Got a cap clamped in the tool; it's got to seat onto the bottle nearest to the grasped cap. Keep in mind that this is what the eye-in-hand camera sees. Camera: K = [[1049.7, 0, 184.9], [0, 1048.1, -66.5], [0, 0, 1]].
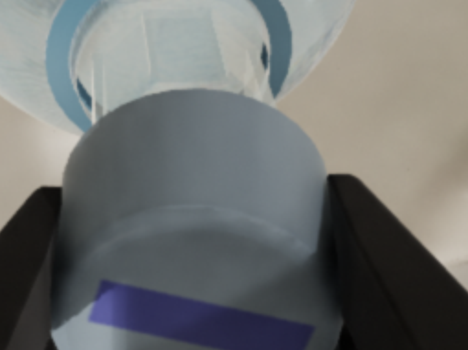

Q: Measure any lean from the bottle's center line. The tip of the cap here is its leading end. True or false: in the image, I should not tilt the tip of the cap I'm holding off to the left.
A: False

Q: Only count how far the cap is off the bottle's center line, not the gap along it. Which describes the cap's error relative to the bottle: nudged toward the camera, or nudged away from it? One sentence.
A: It's nudged toward the camera.

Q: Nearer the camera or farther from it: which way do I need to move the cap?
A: Farther from it.
